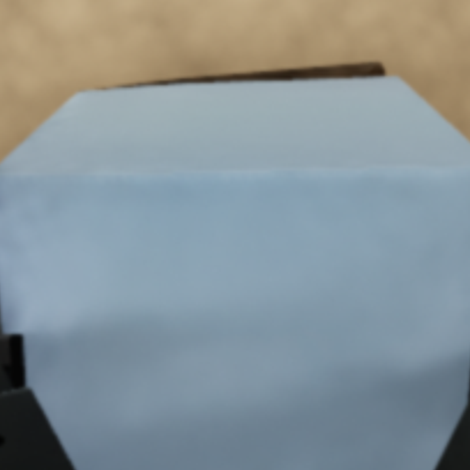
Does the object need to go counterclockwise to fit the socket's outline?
Yes

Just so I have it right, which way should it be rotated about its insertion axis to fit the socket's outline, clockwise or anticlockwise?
Anticlockwise

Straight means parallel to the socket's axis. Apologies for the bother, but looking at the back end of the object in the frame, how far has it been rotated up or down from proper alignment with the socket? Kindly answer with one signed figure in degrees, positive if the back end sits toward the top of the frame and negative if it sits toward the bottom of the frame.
-15°

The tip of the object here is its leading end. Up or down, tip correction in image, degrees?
Down 15°

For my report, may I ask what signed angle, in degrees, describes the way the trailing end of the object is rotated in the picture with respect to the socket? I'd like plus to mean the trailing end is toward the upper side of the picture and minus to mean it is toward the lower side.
-15°
